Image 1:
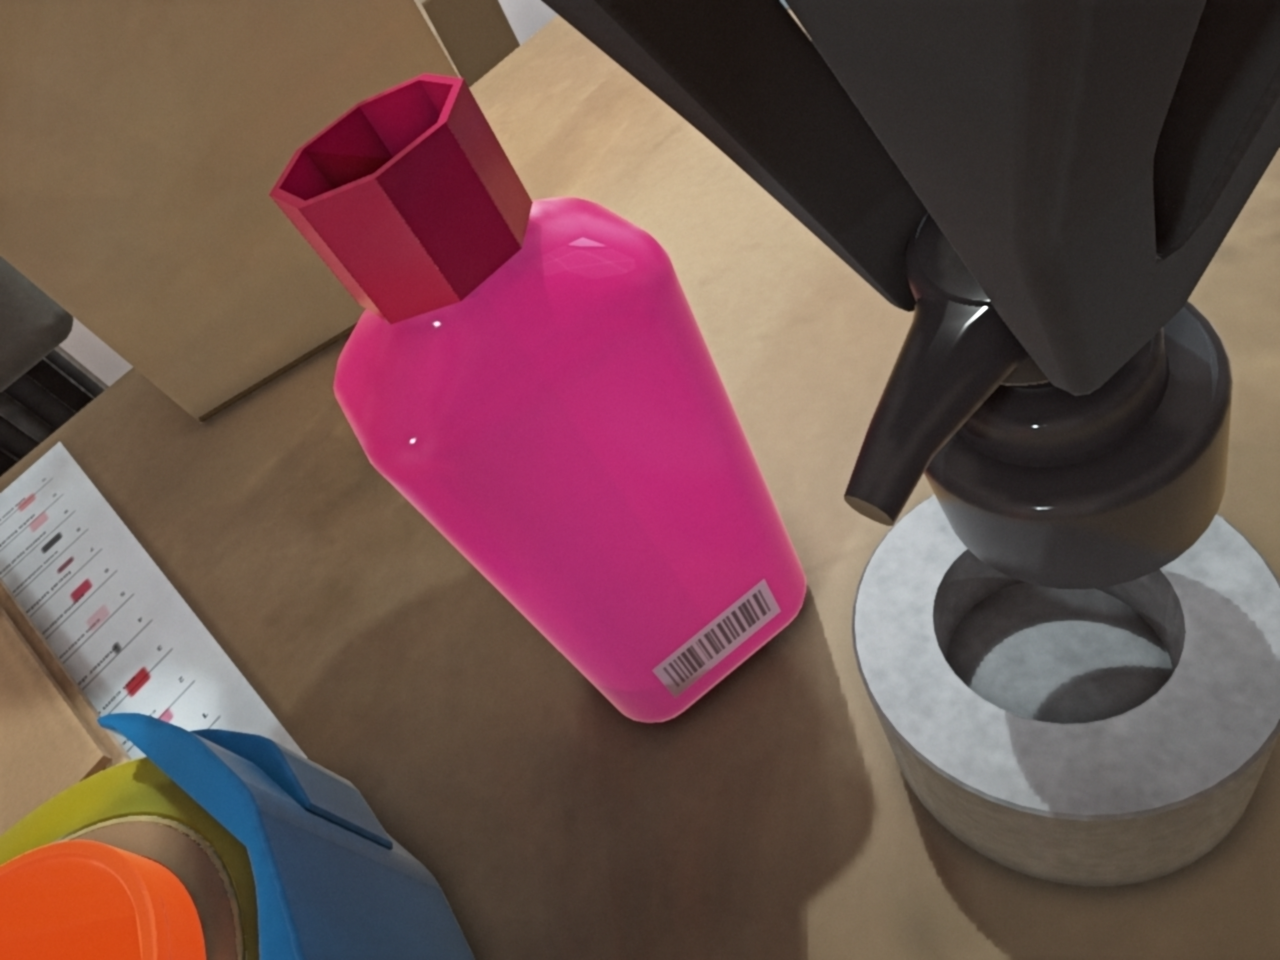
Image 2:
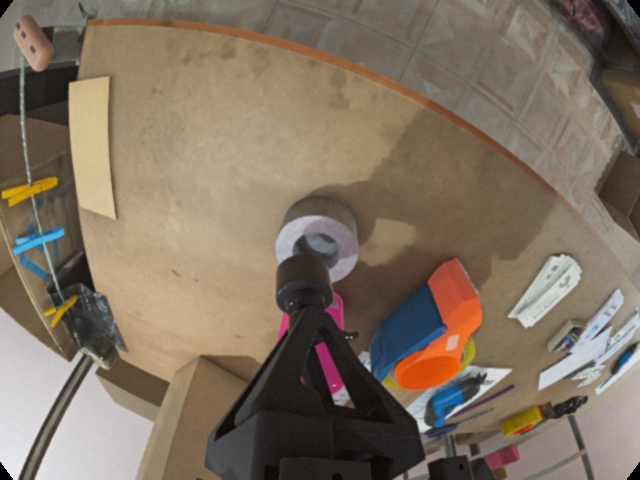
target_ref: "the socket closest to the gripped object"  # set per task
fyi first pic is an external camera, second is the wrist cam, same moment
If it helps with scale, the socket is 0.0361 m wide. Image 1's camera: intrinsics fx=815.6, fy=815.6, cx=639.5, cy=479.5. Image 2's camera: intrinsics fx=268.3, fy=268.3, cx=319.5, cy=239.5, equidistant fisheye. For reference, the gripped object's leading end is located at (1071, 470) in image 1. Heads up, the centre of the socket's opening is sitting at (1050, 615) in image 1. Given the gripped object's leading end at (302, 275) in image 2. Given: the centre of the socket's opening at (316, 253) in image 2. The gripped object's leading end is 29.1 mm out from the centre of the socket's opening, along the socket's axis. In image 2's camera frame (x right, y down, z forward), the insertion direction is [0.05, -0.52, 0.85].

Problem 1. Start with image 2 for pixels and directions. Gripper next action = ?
Swing the gripped object's tail end 10° to the left and 3° toward the viewer, pivoting on its leading end. Shift the gripped object 0.0074 m to the right and 0.0014 m away from the viewer. Then guide it straight in.
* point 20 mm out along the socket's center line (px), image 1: (1047, 547)
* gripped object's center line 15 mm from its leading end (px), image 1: (1058, 413)
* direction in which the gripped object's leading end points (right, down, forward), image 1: [0.50, 0.47, 0.73]
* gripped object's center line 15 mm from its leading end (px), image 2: (303, 291)
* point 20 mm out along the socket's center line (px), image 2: (314, 269)
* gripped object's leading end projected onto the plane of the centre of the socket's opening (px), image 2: (306, 250)
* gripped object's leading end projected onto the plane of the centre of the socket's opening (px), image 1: (1072, 579)
